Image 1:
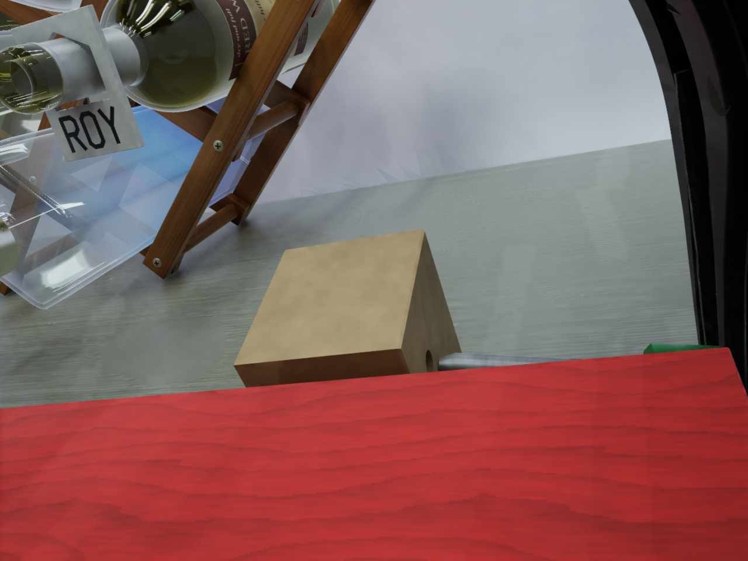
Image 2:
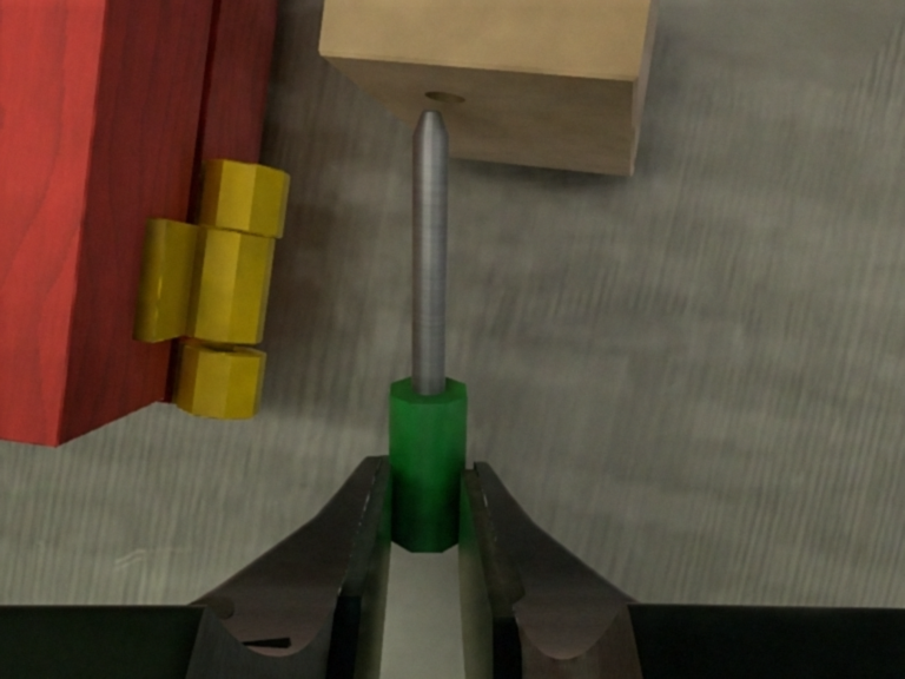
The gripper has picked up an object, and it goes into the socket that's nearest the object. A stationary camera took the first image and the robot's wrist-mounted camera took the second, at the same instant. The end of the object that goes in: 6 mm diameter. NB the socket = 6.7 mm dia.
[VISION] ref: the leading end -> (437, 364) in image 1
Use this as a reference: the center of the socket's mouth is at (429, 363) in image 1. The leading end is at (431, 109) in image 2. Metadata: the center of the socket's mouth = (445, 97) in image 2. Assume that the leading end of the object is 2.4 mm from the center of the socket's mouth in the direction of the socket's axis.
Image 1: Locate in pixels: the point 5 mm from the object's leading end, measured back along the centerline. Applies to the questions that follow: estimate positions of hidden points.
(458, 365)
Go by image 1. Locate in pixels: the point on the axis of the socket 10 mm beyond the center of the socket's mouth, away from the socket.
(470, 359)
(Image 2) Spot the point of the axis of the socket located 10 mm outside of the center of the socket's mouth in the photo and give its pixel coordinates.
(436, 159)
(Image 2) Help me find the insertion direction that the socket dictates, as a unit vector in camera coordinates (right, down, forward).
[0.14, -0.99, -0.08]
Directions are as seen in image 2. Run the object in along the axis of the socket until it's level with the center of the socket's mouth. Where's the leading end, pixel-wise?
(433, 94)
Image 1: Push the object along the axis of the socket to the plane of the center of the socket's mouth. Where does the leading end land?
(427, 365)
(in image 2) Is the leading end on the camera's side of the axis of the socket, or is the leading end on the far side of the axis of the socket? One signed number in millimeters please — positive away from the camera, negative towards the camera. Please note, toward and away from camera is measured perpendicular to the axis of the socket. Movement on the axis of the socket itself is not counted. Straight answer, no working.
-1
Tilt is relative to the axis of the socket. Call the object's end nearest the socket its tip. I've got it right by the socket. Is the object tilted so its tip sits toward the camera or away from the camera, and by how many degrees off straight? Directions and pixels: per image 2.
Tip toward the camera, 13°
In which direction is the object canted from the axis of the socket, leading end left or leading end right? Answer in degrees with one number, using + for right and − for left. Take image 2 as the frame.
-7
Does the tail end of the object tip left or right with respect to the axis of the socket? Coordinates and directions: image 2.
Right
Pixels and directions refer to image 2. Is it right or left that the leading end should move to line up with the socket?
Right
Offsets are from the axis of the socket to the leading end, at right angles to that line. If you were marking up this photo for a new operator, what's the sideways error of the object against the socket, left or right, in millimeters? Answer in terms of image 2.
Left, 2 mm
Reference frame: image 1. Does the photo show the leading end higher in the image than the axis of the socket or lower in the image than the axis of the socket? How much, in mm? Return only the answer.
0 mm
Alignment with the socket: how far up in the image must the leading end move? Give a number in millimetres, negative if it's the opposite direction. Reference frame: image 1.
0
